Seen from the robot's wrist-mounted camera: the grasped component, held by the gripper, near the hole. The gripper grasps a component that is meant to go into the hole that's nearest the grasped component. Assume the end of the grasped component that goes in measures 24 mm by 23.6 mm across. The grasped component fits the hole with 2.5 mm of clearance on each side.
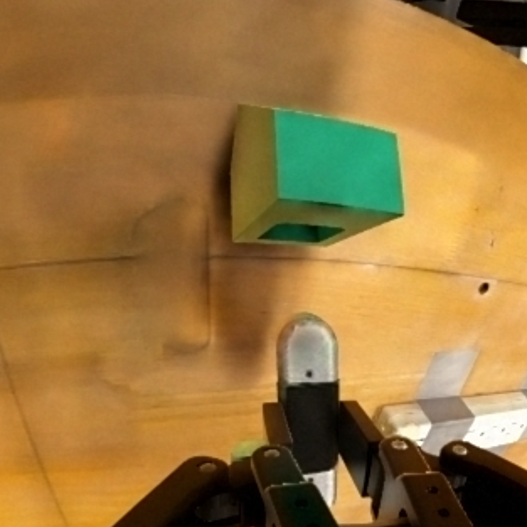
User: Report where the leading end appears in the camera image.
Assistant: [304, 314]
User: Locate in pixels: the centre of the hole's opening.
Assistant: [300, 233]
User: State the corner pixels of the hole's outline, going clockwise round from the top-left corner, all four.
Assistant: [255, 239], [278, 222], [349, 228], [318, 243]
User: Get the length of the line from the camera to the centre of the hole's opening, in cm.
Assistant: 16.9 cm
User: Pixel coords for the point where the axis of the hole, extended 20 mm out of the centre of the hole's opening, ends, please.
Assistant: [302, 282]
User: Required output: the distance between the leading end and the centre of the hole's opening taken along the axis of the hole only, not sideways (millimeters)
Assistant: 32.4 mm
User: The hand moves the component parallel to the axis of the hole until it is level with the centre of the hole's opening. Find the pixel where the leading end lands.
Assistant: [301, 233]
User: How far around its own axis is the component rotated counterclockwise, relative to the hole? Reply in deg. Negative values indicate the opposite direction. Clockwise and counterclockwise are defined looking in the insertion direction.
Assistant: 18
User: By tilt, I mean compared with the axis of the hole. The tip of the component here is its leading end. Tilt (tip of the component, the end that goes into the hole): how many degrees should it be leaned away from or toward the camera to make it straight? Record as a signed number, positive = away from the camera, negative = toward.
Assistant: 7°
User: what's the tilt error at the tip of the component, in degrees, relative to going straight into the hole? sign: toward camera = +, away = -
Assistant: +7°
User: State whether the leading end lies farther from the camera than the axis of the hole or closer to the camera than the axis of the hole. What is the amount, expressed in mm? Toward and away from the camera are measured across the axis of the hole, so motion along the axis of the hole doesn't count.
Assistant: Can't tell exactly from this view: somewhere between 11.0 mm closer and 2.0 mm farther. A closer look or another angle would help.
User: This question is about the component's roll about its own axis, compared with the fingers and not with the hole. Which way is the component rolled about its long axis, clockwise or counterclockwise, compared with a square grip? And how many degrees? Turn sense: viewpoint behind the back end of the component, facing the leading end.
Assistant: counterclockwise, 6 degrees
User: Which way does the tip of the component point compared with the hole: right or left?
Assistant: Left
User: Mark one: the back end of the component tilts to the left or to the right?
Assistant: right
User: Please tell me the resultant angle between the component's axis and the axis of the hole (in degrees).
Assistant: 7 degrees
